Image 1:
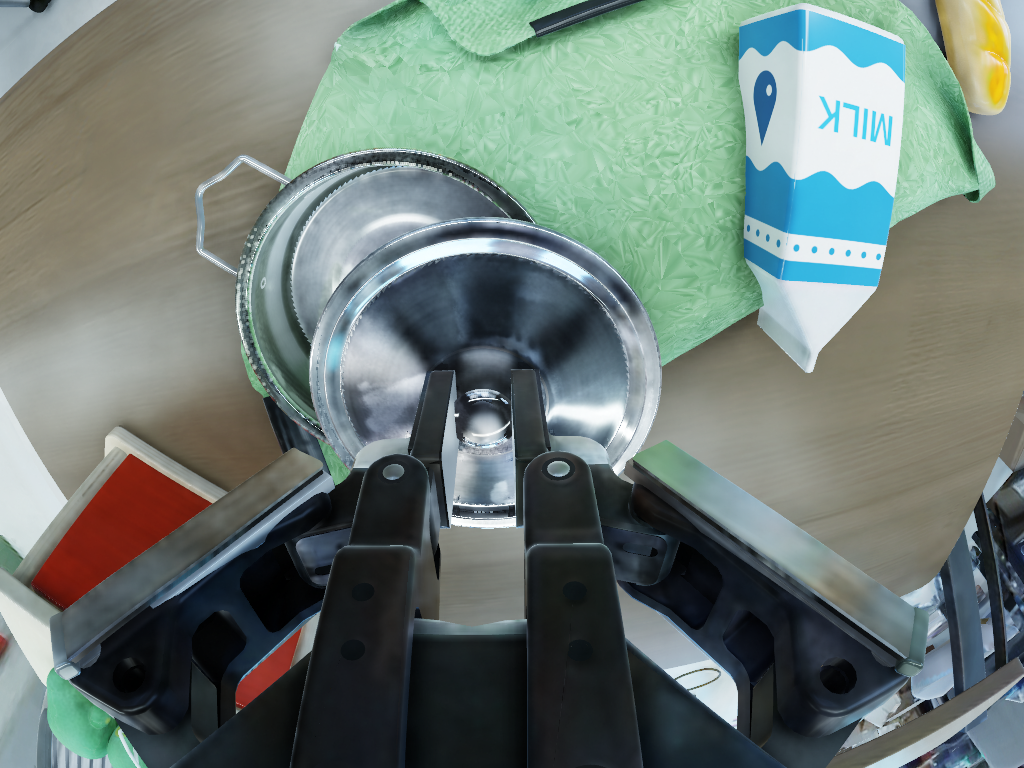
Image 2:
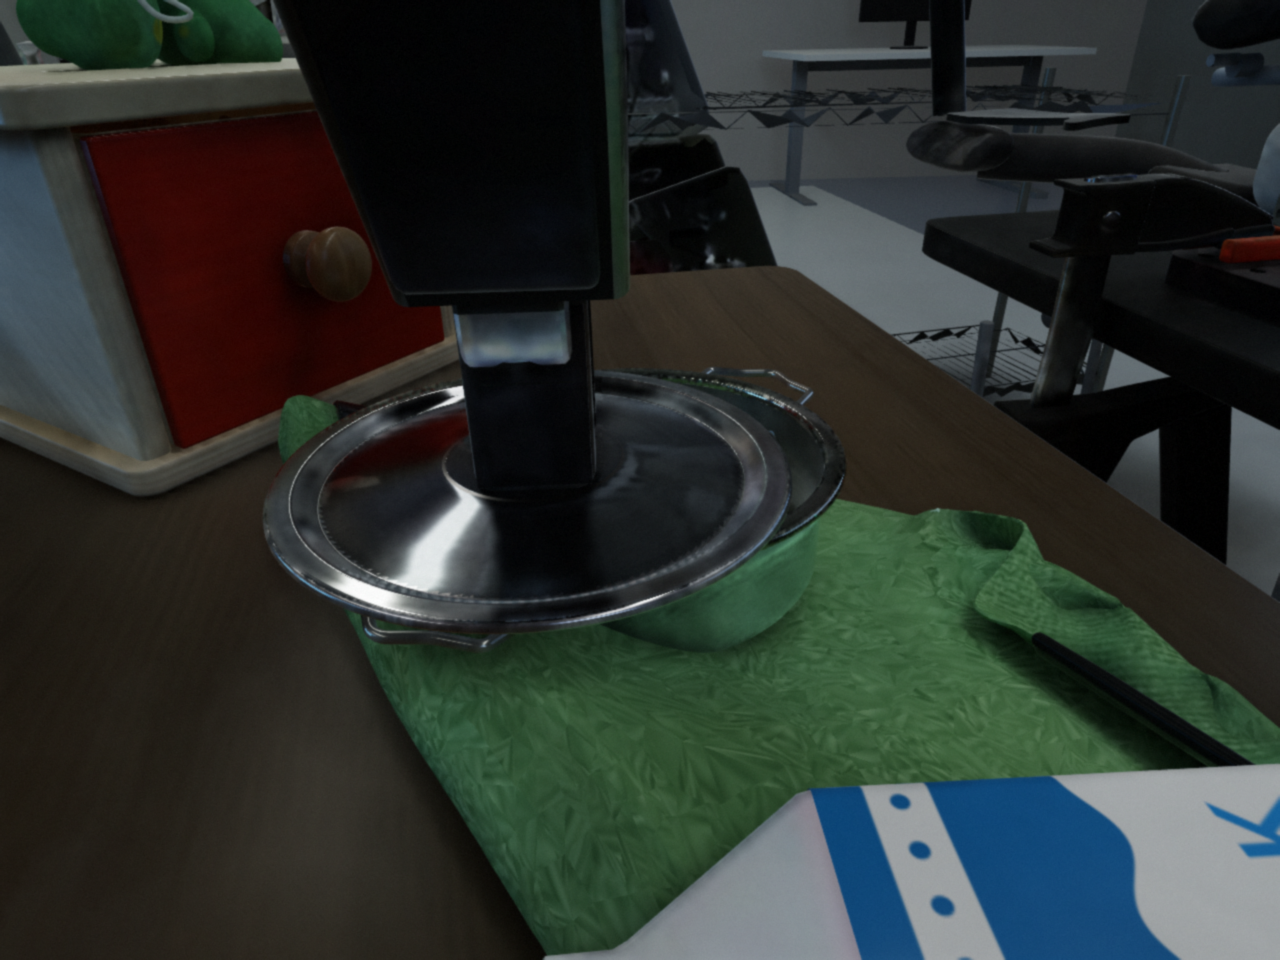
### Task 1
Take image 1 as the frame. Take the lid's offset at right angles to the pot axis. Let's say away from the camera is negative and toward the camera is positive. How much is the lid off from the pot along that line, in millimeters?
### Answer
-9.9 mm
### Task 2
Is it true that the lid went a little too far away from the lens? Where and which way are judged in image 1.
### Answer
Yes
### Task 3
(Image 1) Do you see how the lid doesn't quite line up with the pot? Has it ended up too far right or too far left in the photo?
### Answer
It's ended up too far right.
